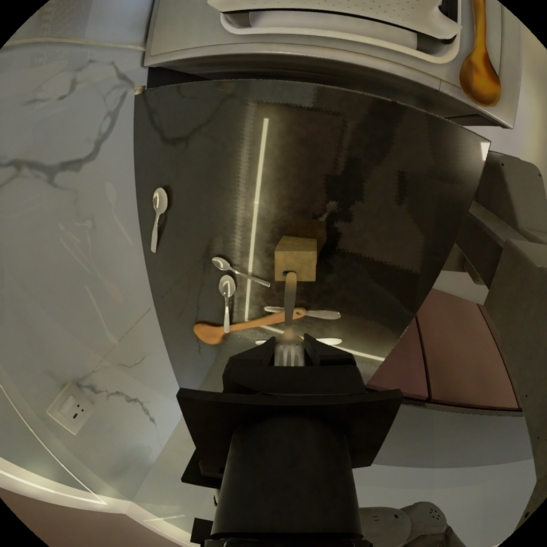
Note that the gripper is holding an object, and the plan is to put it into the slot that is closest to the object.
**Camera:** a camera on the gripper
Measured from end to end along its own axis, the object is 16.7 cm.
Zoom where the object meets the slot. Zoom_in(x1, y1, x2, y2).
zoom_in(240, 240, 340, 340)
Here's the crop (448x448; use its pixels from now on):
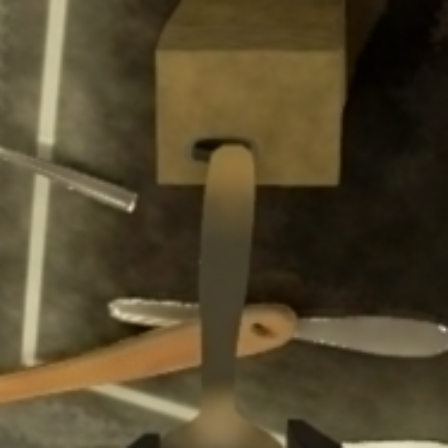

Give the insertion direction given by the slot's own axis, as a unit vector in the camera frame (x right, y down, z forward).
[0.08, -0.30, 0.95]

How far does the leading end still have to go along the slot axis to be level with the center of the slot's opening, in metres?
0.0052 m

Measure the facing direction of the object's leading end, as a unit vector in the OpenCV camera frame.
[0.08, -0.50, 0.86]

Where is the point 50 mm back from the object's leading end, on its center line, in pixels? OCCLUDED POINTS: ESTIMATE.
[229, 247]

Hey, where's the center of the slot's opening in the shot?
[221, 151]

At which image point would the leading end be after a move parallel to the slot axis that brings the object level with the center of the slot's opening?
[232, 141]

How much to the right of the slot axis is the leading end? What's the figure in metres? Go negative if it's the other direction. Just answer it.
0.0030

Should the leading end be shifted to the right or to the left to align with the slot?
Left

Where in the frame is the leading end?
[232, 146]

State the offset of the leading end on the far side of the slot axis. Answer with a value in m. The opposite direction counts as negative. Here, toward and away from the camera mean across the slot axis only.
-0.0032

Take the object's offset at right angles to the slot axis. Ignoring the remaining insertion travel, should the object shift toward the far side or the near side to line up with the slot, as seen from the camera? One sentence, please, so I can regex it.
It should shift toward the far side.

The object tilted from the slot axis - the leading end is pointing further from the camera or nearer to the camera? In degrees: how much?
Nearer, 13°

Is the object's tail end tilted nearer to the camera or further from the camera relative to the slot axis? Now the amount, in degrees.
Further, 13°
